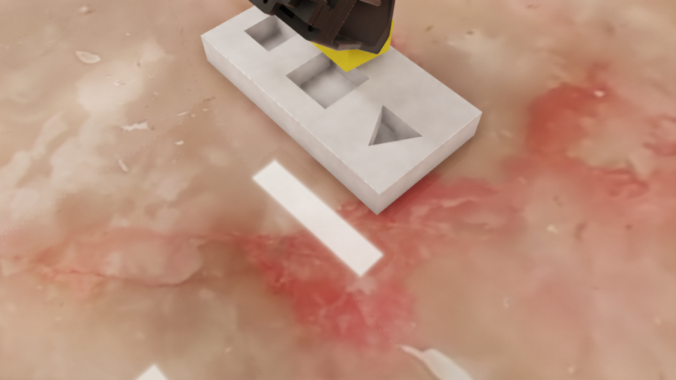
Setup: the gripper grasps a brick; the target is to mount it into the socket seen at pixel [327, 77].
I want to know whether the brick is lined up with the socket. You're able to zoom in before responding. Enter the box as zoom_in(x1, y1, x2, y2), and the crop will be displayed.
zoom_in(250, 0, 450, 200)
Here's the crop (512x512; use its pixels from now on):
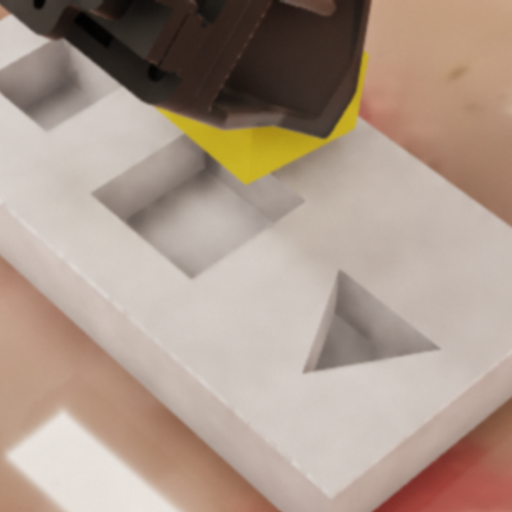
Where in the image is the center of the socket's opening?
(197, 197)
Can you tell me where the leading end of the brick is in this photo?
(253, 117)
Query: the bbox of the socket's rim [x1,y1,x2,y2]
[89, 121, 306, 279]
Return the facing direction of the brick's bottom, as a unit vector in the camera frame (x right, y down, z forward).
[-0.07, 0.59, 0.80]
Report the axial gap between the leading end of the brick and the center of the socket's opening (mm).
8.7 mm
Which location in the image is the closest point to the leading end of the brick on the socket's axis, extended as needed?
(197, 167)
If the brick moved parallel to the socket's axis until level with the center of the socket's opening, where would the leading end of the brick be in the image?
(252, 147)
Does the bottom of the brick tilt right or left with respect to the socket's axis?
left
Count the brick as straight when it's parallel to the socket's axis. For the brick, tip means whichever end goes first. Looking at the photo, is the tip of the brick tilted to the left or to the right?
To the left.
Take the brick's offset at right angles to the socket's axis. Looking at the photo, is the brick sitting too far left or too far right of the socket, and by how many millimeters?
Too far right, 12.1 mm
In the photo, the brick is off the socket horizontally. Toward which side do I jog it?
The left side
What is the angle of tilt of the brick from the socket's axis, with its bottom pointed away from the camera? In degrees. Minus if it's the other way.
-4
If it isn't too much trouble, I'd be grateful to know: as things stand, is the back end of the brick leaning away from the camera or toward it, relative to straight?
Away
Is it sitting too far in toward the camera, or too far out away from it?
Too far out away from it
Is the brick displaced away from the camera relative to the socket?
Yes
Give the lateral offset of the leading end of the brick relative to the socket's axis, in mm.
19.7 mm
